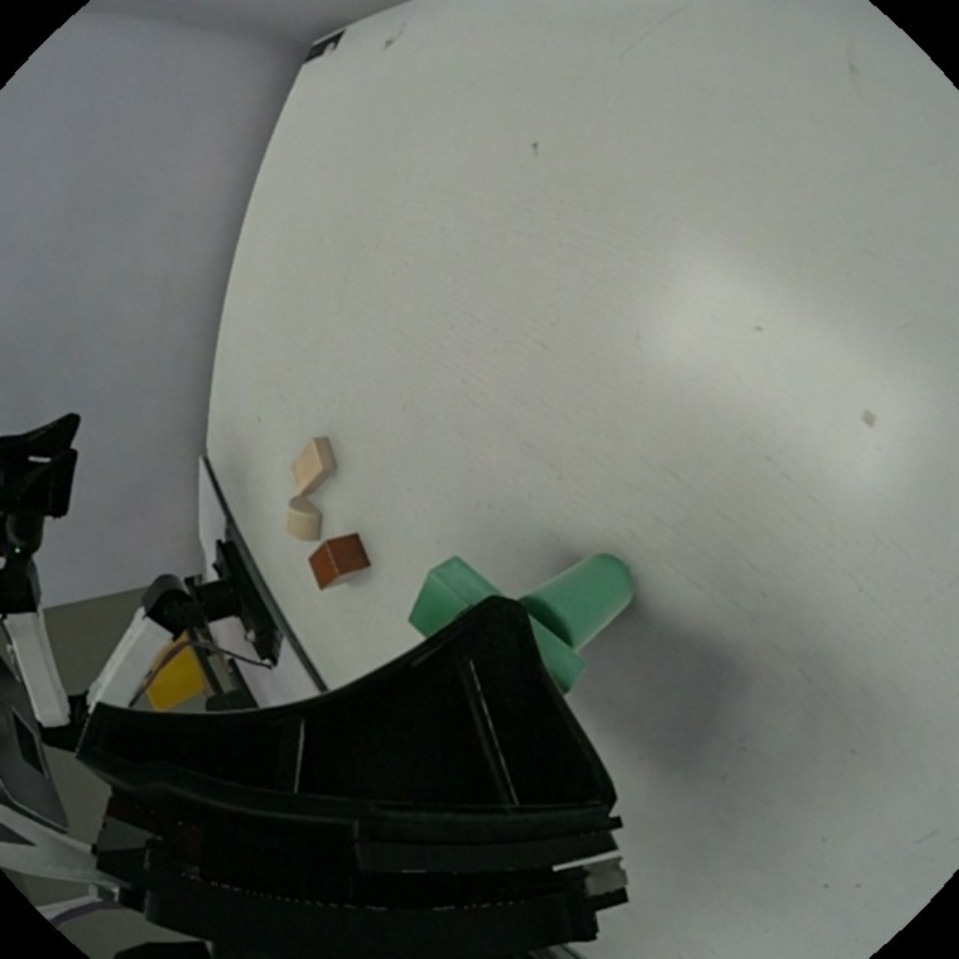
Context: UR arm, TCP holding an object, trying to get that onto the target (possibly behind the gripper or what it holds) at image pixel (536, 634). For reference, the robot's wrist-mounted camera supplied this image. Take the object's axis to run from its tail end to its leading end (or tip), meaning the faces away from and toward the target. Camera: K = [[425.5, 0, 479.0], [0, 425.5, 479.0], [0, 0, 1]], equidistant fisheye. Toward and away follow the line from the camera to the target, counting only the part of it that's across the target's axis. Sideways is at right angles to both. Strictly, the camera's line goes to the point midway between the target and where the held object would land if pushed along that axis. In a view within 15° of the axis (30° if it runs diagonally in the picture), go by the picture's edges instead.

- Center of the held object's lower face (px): [504, 631]
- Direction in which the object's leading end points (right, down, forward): [0.57, -0.24, 0.79]
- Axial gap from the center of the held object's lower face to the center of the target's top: 9.5 mm
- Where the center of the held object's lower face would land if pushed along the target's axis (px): [519, 621]
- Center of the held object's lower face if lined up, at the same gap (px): [521, 644]
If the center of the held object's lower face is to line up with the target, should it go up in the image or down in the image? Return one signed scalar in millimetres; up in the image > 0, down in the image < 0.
-7.5
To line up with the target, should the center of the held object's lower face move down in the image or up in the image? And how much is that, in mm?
Down, 7.5 mm
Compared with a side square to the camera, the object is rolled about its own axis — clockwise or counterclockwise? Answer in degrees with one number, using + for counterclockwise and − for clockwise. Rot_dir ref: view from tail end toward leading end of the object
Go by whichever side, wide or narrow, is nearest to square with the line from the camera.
+8
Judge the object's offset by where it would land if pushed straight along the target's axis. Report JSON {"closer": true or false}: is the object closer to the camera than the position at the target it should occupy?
{"closer": false}
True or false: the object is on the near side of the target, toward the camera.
False
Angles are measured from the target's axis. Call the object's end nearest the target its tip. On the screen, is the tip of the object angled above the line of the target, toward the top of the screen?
Yes
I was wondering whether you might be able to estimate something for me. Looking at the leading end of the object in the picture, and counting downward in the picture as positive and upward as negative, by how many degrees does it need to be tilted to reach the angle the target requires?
+8°
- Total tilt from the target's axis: 8°
